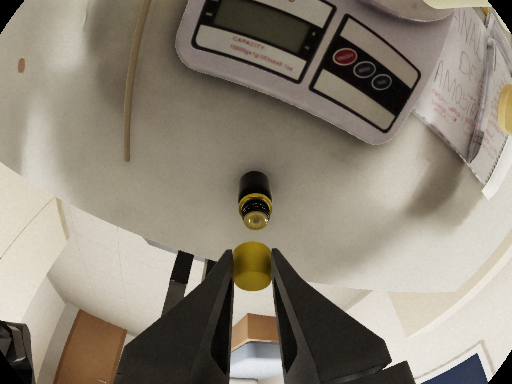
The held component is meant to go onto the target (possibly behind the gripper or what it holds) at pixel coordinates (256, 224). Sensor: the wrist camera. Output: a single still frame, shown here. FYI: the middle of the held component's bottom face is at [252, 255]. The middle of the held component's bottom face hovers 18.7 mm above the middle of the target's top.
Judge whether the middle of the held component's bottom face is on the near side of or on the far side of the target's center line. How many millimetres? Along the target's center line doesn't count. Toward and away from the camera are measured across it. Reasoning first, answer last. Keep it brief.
Leading end at [252, 255], target at [256, 224]
Gap along the axis ≈ 18.7 mm
Pushed straight on, it lands at [251, 232]
Its miss has a component of 7.8 px to the far side
Scale that way ≈ 1.18 px/mm
Offset = 7.8 / 1.18 = 6.6 mm
Final answer: Far side, 6.6 mm
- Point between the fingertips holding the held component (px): [252, 257]
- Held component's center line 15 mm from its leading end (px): [252, 275]
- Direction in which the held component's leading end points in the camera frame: [-0.03, -0.49, 0.87]
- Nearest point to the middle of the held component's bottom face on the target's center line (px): [257, 247]
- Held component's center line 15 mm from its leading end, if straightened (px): [252, 276]
